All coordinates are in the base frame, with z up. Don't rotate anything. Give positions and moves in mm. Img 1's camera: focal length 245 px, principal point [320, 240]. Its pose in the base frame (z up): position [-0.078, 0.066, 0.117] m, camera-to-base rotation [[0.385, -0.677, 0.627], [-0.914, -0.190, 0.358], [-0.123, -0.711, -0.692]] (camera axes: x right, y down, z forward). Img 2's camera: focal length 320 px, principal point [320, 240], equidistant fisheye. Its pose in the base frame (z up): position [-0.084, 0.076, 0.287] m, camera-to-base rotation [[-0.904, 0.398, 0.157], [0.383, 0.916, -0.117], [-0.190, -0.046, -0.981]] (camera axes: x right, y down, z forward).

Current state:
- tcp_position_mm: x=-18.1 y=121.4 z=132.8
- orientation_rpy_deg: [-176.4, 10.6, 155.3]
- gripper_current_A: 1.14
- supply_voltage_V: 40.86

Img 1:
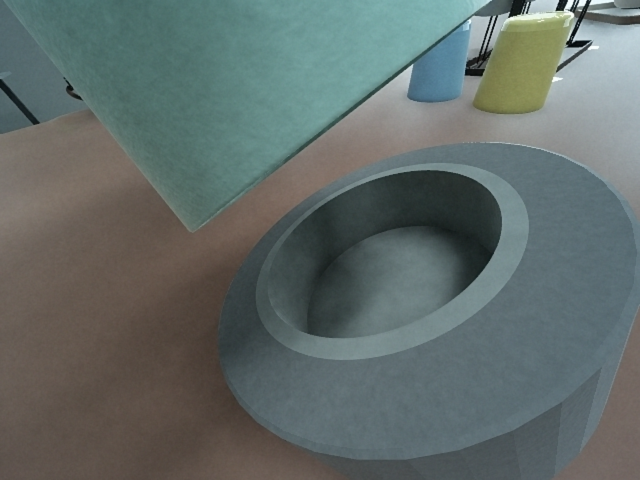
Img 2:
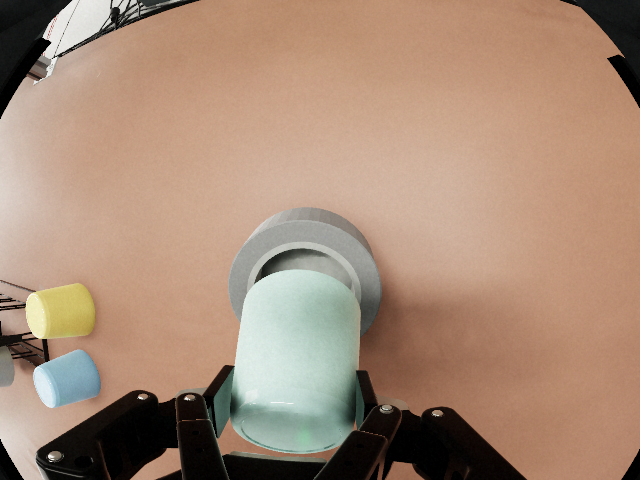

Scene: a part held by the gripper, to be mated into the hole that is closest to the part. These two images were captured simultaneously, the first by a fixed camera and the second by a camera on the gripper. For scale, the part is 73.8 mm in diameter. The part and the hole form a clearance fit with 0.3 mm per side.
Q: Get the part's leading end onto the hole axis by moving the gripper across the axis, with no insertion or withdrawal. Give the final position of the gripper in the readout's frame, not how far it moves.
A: x=-15.1 y=124.0 z=131.7
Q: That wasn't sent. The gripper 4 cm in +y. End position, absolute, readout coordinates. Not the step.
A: x=-18.1 y=161.4 z=132.8
